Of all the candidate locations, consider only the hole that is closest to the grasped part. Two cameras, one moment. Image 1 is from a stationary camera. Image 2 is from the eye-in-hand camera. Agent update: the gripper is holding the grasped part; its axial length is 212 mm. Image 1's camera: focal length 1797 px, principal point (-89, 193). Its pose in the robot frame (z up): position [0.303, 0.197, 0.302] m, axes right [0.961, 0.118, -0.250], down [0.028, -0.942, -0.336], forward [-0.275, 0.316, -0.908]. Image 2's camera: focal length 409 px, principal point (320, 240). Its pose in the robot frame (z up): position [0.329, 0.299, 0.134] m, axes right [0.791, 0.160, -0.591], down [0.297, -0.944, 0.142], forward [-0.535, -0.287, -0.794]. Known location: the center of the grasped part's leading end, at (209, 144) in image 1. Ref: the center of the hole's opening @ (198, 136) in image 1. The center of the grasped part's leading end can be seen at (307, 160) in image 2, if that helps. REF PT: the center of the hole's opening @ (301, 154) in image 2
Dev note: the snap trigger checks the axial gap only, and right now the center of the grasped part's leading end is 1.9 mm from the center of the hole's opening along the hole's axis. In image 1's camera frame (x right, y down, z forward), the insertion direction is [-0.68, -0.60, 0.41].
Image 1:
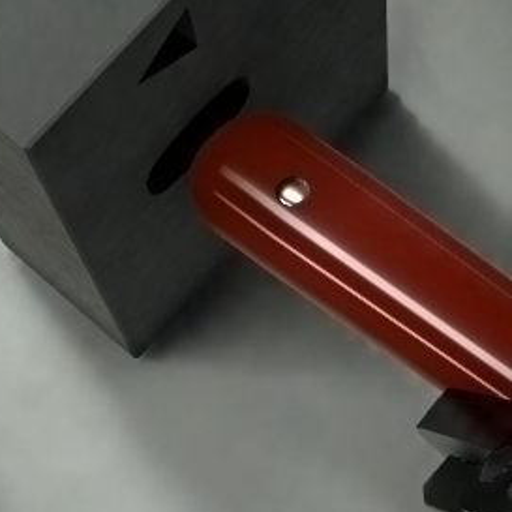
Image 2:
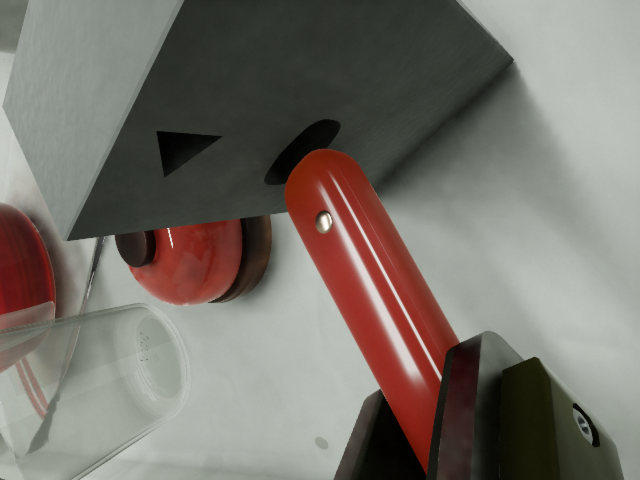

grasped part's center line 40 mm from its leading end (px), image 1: (433, 305)
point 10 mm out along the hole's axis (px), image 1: (252, 178)
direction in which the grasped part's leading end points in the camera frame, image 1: [-0.63, -0.54, 0.56]
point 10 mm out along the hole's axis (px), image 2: (325, 190)
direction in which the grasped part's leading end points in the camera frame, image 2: [-0.42, -0.83, 0.37]
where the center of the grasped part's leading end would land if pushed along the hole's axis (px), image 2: (302, 154)
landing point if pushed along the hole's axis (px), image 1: (199, 136)
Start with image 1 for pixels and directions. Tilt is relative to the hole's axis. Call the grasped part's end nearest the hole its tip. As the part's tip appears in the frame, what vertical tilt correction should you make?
Tip tilted up
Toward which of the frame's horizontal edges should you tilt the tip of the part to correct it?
Toward the top edge
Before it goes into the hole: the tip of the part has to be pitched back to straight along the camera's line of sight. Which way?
Toward the lens
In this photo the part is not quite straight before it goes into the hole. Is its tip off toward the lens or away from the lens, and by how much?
Away from the lens, 9°
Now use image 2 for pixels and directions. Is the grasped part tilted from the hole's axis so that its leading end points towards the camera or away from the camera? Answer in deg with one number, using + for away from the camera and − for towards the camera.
8
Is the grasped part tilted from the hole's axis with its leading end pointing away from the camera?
yes
